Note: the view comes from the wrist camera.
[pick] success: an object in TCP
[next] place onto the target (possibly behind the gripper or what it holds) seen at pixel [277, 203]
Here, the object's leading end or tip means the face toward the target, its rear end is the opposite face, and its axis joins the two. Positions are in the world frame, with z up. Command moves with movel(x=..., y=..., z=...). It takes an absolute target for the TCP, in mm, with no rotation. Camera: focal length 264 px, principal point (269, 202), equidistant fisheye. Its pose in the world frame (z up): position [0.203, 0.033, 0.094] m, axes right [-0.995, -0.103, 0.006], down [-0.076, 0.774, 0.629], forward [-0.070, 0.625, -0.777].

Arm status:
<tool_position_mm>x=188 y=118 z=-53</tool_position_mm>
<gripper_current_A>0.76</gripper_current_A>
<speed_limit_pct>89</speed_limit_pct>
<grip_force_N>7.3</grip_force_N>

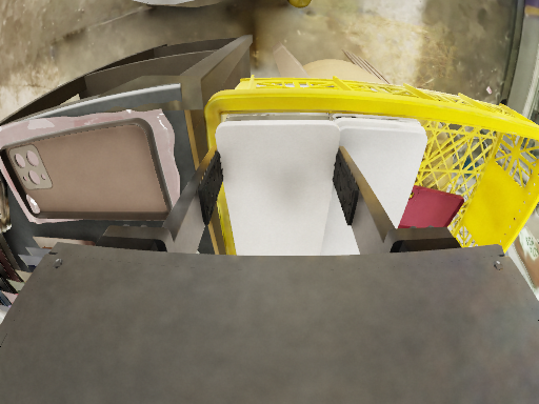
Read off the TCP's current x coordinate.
188 mm

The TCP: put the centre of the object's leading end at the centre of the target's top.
movel(x=188, y=120, z=-70)
